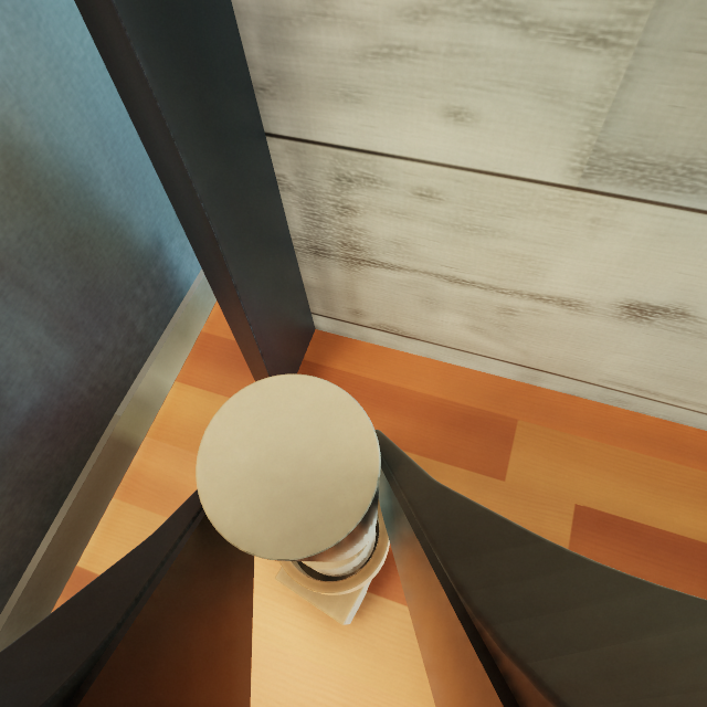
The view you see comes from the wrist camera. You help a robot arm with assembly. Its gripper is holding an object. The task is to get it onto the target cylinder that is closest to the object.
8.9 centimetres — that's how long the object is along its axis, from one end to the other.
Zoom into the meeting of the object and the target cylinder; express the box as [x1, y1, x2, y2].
[140, 340, 430, 630]
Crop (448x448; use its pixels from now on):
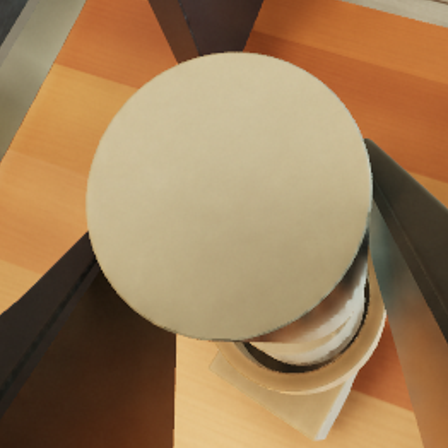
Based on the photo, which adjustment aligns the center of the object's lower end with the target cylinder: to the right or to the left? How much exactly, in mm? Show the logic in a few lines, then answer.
Bottom at (295, 266), target cylinder at (290, 279)
Gap along the axis ≈ 3.5 mm
Pushed straight on, it lands at (297, 269)
Its miss has a component of 7.1 px to the right
Scale that way ≈ 4.83 px/mm
Offset = 7.1 / 4.83 = 1.5 mm
Final answer: 1.5 mm left
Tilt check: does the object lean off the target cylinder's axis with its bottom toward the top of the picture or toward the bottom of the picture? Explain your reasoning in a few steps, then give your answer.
Bottom at (295, 266)
50 mm back along its center line: (269, 236)
If it were straight, that would be at (258, 206)
The difference has a component of 29.6 px toward the bottom of the picture
At about 6.89 px/mm, that's 29.6 / 6.89 = 4.3 mm
Its tail end leans asin(4.3 / 50) = 5° that way, so its bottom points toward the top of the picture
Final answer: up
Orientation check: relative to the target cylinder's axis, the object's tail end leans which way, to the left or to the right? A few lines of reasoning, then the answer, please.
Bottom at (295, 266)
50 mm back along its center line: (269, 236)
If it were straight, that would be at (258, 206)
The difference has a component of 11.9 px to the right
At about 6.8 px/mm, that's 11.9 / 6.8 = 1.8 mm
Its tail end leans asin(1.8 / 50) = 2° that way, so its bottom points to the left
Final answer: right
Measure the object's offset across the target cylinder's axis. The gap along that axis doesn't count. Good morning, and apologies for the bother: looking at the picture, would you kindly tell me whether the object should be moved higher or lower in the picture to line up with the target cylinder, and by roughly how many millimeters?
Lower, by 2.0 mm
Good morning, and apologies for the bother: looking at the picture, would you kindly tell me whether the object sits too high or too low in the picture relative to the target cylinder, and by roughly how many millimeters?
Too high, by 2.0 mm
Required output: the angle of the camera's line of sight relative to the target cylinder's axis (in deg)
11
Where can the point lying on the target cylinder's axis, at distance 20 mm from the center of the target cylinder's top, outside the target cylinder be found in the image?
(277, 261)
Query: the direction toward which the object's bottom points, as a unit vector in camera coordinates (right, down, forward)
[0.04, 0.37, 0.93]
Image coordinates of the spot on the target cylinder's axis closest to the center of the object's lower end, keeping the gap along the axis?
(288, 276)
